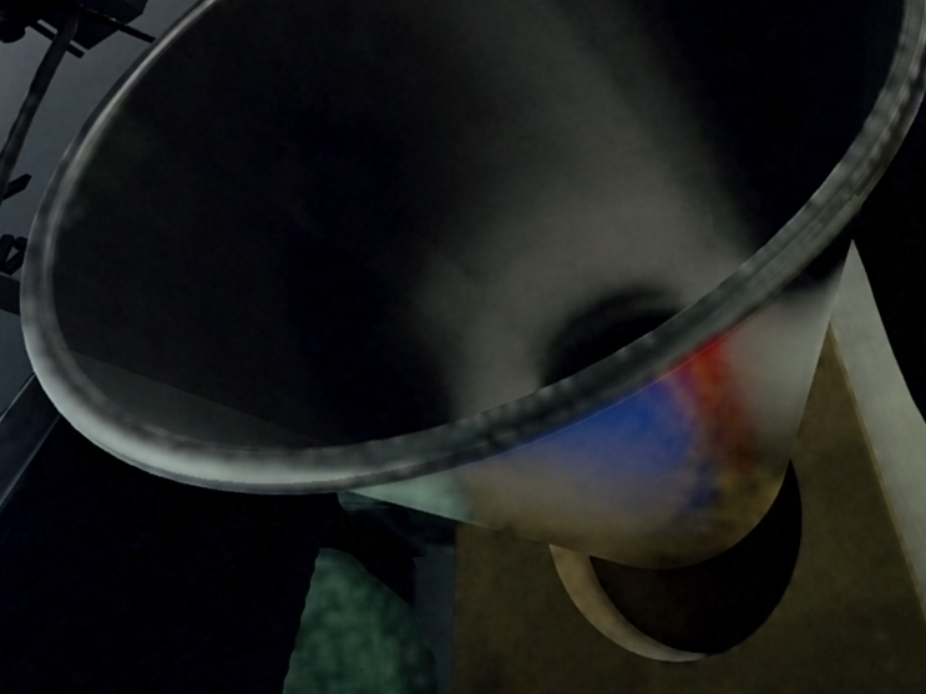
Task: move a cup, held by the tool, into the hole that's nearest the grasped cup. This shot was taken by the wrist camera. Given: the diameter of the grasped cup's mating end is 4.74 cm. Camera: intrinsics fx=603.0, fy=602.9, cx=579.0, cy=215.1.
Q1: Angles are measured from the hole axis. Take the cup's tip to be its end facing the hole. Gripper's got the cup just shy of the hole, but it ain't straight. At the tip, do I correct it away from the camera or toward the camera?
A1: Toward
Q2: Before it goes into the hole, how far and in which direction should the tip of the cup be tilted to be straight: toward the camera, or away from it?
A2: 4.7° toward the camera
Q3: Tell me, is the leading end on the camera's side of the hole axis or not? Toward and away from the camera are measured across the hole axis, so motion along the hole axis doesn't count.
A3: yes
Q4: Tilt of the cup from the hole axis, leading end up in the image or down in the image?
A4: down
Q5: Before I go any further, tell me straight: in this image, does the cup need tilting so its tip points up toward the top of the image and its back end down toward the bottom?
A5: Yes
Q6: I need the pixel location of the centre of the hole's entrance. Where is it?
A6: [662, 498]
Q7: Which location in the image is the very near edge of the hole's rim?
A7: [793, 571]
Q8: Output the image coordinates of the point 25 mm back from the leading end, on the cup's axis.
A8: [621, 361]
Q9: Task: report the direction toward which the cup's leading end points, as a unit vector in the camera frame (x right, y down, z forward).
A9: [0.28, 0.60, 0.75]
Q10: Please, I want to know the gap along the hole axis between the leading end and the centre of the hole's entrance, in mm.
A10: 21
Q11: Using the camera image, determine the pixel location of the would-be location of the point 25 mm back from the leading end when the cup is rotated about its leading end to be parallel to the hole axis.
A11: [596, 382]
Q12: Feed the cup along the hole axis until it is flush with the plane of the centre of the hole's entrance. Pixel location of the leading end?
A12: [688, 444]
